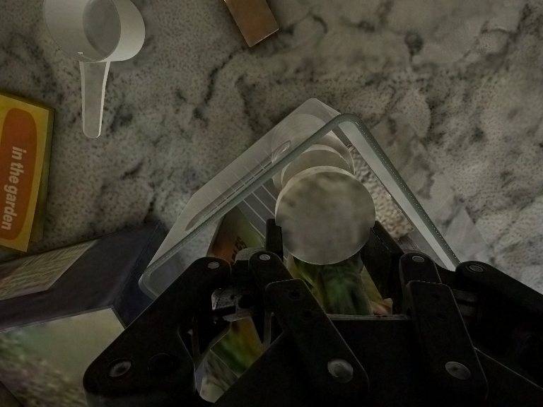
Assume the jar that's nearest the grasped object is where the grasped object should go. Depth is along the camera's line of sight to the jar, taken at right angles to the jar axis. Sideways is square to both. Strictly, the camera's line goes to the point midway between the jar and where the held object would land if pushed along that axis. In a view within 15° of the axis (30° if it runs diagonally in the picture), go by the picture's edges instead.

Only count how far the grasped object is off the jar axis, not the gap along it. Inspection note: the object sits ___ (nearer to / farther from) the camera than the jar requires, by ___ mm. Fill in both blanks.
Farther from, 2.7 mm
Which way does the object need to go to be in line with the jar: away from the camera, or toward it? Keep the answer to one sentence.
It needs to go toward the camera.
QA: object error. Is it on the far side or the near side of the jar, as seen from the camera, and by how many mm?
Far side, 2.7 mm
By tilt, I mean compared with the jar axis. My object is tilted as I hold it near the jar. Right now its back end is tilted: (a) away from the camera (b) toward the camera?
b
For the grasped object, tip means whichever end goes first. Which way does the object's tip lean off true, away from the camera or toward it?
Away
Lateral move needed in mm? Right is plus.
3.0 mm
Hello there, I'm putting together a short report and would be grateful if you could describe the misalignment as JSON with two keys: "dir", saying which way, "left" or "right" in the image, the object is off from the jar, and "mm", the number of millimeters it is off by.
{"dir": "left", "mm": 3.0}
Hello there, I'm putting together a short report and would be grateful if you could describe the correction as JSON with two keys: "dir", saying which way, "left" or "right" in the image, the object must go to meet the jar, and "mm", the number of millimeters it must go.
{"dir": "right", "mm": 3.0}
